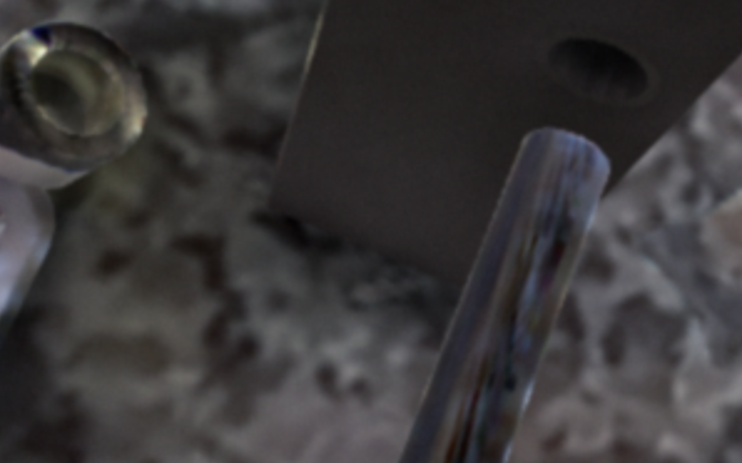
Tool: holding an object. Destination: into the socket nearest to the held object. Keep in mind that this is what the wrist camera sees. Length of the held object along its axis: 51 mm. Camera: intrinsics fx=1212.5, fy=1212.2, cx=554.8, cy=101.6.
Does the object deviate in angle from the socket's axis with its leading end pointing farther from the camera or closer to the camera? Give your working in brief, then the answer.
Leading end at [569, 147]
20 mm back along its center line: [479, 389]
If it were straight, that would be at [487, 384]
The difference has a component of 8.7 px farther from the camera
At about 4.16 px/mm, that's 8.7 / 4.16 = 2.1 mm
Its back end leans asin(2.1 / 20) = 6° that way, so its leading end points closer to the camera
Answer: closer
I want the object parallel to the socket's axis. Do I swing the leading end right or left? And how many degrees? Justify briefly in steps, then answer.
Leading end at [569, 147]
20 mm back along its center line: [479, 389]
If it were straight, that would be at [487, 384]
The difference has a component of 6.6 px left
At about 14.08 px/mm, that's 6.6 / 14.08 = 0.5 mm
Its back end leans asin(0.5 / 20) = 1° that way, so its leading end points right
Answer: 1° left
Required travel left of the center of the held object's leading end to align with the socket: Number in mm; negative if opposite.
-0.1
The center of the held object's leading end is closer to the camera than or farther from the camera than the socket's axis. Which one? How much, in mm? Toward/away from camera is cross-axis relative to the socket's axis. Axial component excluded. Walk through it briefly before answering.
Leading end at [569, 147], socket at [597, 70]
Gap along the axis ≈ 6.1 mm
Pushed straight in, it lands at [591, 85]
Its miss has a component of 15.6 px farther from the camera
Scale that way ≈ 6.59 px/mm
Offset = 15.6 / 6.59 = 2.4 mm
Answer: 2.4 mm farther
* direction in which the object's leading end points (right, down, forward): [0.33, -0.85, 0.41]
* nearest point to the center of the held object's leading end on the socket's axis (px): [575, 134]
